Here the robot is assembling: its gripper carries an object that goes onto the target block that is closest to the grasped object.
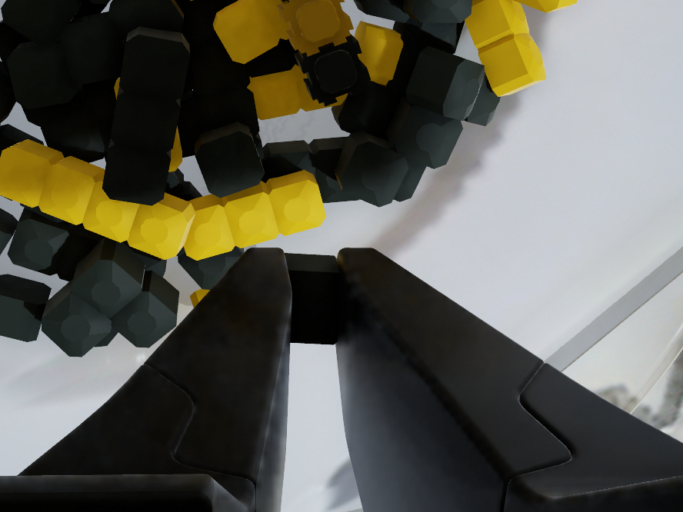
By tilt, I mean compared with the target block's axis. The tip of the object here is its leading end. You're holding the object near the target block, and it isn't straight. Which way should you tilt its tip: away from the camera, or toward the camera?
toward
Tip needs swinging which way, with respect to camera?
Toward the camera.
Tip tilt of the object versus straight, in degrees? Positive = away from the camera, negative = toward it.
+4°
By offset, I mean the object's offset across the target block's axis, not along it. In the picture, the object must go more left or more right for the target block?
More left
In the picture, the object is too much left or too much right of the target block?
Too much right
